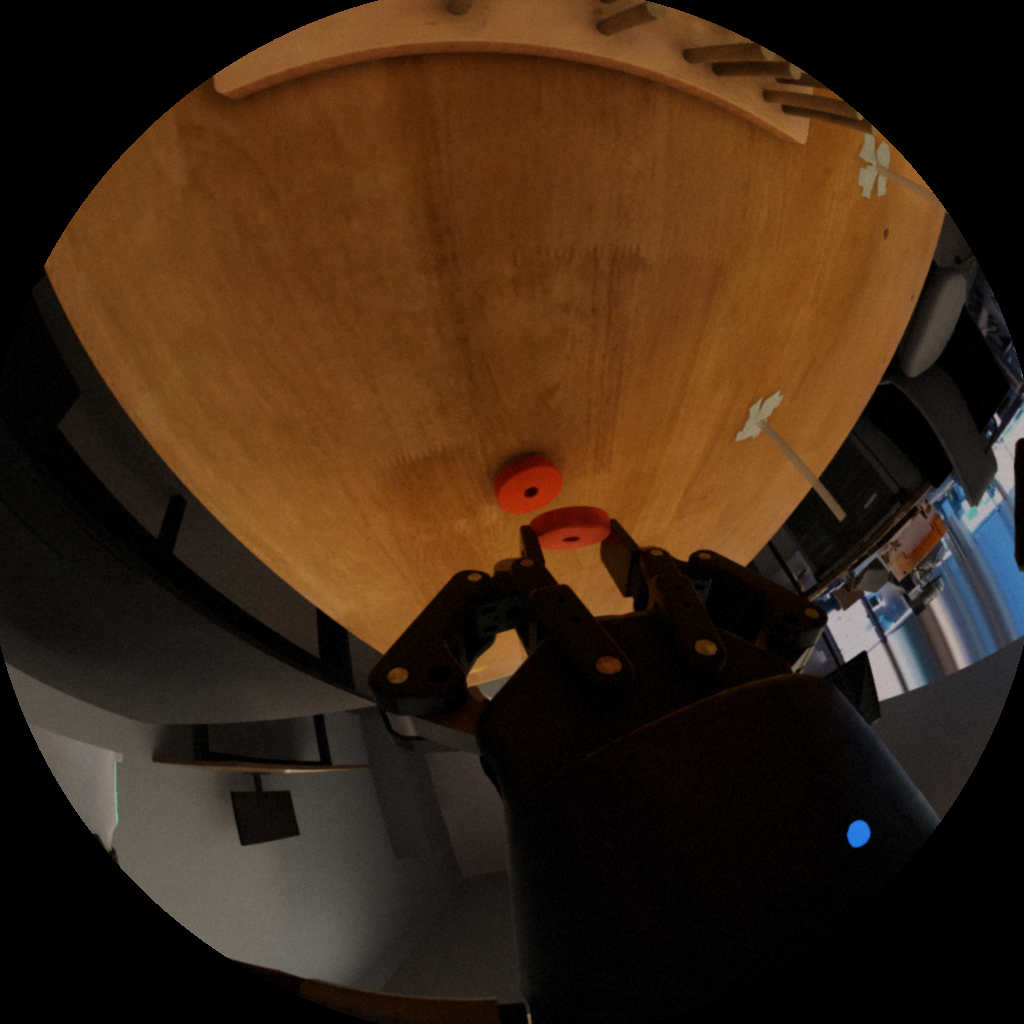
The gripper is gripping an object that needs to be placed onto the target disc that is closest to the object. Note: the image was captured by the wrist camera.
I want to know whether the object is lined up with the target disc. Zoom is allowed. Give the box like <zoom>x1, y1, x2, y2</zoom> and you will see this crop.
<zoom>450, 400, 660, 610</zoom>
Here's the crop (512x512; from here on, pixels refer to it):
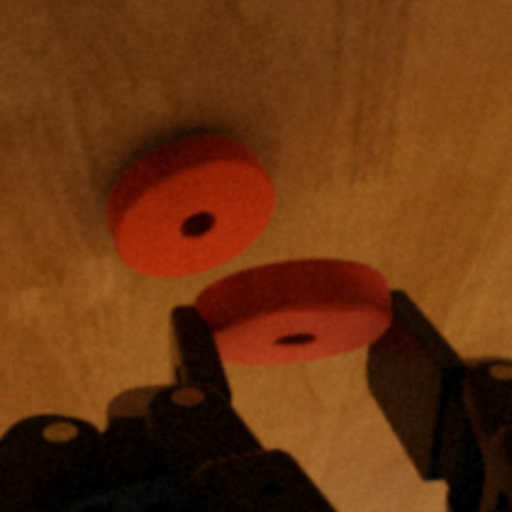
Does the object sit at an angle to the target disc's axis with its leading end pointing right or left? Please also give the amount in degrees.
Right, 18°
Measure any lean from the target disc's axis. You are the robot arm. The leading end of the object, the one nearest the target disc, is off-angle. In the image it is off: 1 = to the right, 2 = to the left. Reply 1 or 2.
1
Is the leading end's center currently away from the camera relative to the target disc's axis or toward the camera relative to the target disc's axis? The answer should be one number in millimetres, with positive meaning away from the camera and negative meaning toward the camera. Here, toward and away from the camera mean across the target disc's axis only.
-9
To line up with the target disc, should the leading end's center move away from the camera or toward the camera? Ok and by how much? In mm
Away, 9 mm
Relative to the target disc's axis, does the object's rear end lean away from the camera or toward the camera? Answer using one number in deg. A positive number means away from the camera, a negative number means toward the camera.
12
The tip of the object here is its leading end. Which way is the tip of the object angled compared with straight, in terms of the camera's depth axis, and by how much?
Toward the camera, 12°
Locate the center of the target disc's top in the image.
[198, 225]
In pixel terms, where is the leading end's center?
[289, 292]
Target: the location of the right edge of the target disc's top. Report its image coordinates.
[276, 188]
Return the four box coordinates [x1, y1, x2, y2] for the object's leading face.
[192, 255, 386, 322]
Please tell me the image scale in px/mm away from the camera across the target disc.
2.7
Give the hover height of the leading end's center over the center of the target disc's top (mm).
31 mm
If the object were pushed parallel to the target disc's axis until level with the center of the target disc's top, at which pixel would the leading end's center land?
[233, 180]
